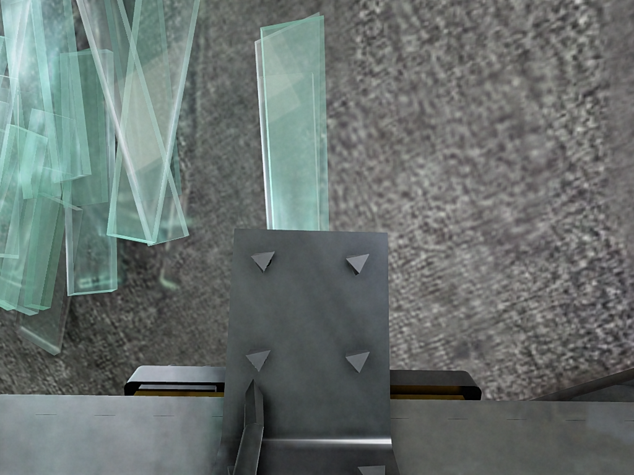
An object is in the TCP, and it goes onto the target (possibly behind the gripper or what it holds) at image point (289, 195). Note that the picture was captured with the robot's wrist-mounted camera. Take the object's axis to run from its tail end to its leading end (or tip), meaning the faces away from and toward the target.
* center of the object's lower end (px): [301, 184]
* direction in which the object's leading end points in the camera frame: [0.16, -0.13, 0.98]
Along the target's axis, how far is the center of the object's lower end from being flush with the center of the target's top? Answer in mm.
Hard to tell when looking along the axis: probably 0 to 16 mm. A side view would settle it.
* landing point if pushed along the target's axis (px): [305, 183]
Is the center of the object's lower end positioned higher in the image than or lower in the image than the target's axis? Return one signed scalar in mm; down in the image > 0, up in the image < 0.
-5.2
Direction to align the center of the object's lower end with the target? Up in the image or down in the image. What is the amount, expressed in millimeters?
5.2 mm down
